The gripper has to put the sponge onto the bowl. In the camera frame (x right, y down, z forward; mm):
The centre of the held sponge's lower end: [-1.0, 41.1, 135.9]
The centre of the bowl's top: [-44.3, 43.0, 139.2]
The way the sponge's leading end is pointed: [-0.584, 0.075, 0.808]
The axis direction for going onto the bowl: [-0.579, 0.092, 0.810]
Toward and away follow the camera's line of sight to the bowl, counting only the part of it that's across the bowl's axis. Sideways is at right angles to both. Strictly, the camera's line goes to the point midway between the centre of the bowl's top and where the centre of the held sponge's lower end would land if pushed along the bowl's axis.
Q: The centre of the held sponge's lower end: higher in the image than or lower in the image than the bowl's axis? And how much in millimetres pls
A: Higher, 14.1 mm
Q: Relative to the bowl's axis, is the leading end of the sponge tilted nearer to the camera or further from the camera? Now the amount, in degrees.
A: Nearer, 1 degree
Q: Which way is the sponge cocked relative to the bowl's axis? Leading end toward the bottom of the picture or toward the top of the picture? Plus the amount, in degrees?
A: Up, 1 degree
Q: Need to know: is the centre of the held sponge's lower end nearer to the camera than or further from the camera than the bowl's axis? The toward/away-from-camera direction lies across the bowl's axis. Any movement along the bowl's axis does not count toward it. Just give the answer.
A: Further
